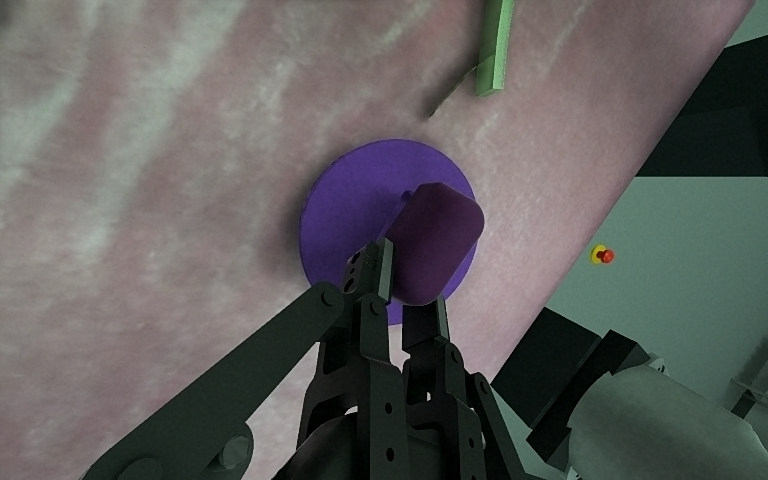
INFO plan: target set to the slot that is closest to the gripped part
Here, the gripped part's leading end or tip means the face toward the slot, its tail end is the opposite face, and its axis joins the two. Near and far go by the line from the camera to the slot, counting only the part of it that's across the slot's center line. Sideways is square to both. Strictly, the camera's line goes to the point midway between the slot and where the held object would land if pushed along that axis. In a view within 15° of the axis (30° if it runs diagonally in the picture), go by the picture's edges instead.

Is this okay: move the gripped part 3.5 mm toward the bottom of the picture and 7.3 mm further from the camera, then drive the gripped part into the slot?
Not yet. Tilt the gripped part's tail end 4.8° toward the bottom of the picture, pivoting on its leading end. Twist it 7.7° anticlockwise, as seen from its tail end. Then make that move, and push it straight in.
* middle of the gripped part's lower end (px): (407, 239)
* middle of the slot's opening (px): (398, 240)
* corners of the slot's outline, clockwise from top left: (406, 187), (438, 208), (391, 289), (357, 272)
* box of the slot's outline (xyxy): [357, 187, 438, 289]
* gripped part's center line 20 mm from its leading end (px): (425, 245)
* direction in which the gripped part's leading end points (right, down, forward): [-0.36, -0.16, 0.92]
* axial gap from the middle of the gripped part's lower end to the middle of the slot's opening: 25.3 mm
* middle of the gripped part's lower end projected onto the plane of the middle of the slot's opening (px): (393, 230)
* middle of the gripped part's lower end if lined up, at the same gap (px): (414, 249)
